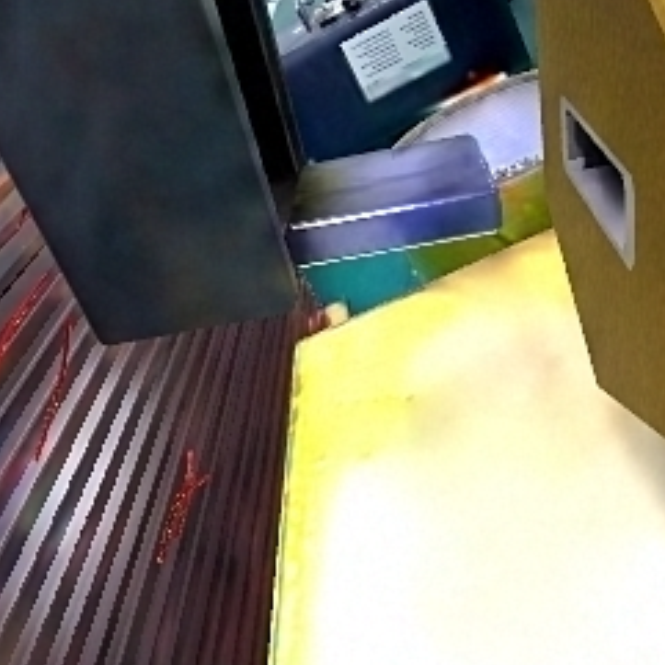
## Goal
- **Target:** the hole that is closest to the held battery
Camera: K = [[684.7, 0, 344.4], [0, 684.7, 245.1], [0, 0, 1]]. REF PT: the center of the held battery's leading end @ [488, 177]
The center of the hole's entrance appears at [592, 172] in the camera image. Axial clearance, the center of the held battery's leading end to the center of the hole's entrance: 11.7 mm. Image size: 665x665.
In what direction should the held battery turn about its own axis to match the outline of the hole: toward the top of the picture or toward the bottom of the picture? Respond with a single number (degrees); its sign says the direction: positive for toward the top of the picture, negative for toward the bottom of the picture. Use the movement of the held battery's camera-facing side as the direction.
-2
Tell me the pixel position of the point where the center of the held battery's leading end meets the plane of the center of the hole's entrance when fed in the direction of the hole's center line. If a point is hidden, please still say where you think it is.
[591, 160]
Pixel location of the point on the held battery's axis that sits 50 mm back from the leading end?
[91, 251]
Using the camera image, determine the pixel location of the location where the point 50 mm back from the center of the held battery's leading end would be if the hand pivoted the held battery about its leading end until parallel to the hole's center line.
[88, 242]
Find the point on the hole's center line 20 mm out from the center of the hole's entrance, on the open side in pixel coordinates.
[420, 200]
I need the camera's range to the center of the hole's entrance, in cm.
8.5 cm
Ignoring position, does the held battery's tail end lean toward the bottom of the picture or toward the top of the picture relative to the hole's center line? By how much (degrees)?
Down, 1°
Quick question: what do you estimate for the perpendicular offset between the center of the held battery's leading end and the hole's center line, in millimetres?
1.5 mm
